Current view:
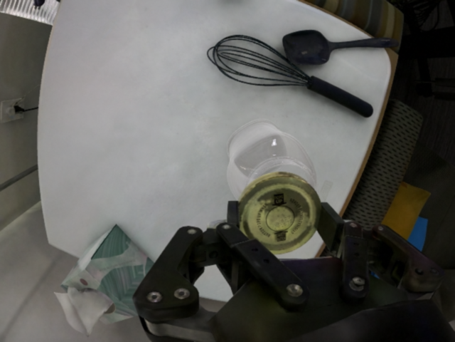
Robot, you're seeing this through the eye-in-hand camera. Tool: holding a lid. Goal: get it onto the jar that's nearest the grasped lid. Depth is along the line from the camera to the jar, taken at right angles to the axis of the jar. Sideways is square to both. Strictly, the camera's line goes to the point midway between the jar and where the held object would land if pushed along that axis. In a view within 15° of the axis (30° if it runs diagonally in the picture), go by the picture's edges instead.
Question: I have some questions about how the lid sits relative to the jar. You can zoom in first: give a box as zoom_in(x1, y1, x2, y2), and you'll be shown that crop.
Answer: zoom_in(200, 150, 350, 300)
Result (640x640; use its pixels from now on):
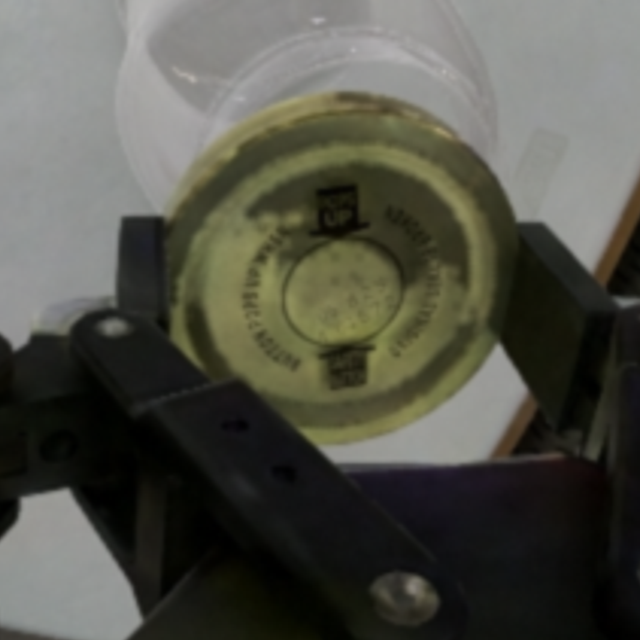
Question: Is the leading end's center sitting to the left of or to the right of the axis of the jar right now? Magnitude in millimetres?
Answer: 9.2 mm left
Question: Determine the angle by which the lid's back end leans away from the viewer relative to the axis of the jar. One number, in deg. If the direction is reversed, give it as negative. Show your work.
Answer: Leading end at [331, 266]
10 mm back along its center line: [342, 292]
If it were straight, that would be at [343, 295]
The difference has a component of 3.2 px toward the viewer
At about 4.78 px/mm, that's 3.2 / 4.78 = 0.7 mm
Its back end leans asin(0.7 / 10) = 4° that way, so its leading end points away from the viewer
Answer: -4
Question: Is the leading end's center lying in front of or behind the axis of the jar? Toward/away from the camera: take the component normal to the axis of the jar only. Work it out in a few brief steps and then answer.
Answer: Leading end at [331, 266], jar at [360, 207]
Gap along the axis ≈ 6.3 mm
Pushed straight on, it lands at [324, 249]
Its miss has a component of 23.4 px away from the viewer
Scale that way ≈ 4.63 px/mm
Offset = 23.4 / 4.63 = 5.1 mm
Answer: behind
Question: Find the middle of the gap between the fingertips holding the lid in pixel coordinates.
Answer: [327, 254]
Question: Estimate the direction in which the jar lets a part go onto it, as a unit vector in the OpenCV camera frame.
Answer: [0.00, -0.33, 0.94]
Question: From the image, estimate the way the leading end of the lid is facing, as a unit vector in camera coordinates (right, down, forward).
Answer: [0.03, -0.27, 0.96]
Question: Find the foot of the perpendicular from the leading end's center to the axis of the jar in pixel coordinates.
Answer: [368, 223]
